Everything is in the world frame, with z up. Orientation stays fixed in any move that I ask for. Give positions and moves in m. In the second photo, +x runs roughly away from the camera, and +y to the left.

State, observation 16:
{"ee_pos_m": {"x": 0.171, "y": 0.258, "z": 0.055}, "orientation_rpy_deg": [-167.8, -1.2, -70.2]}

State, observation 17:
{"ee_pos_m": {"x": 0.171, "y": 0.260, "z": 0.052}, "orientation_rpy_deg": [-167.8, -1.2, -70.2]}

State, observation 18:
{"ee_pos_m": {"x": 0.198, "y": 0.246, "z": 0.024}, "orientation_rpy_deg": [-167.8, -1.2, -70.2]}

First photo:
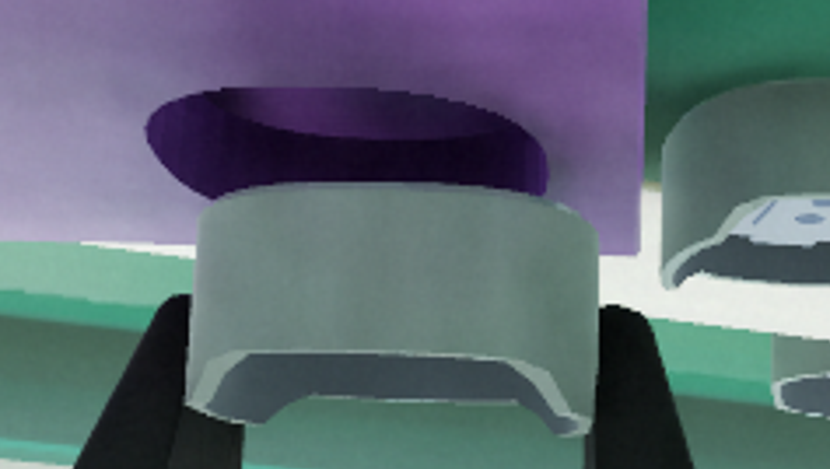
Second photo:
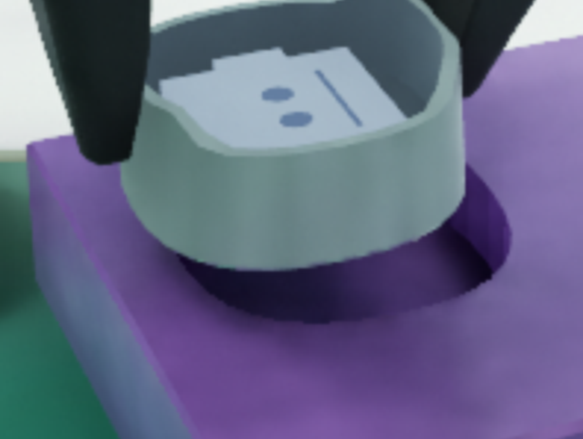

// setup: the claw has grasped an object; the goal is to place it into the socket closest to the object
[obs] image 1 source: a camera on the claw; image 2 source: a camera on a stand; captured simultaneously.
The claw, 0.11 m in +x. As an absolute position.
{"x": 0.308, "y": 0.246, "z": 0.024}

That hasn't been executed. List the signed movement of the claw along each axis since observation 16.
{"x": 0.027, "y": -0.012, "z": -0.031}

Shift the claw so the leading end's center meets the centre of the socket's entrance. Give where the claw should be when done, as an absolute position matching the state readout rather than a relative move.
{"x": 0.201, "y": 0.243, "z": 0.019}
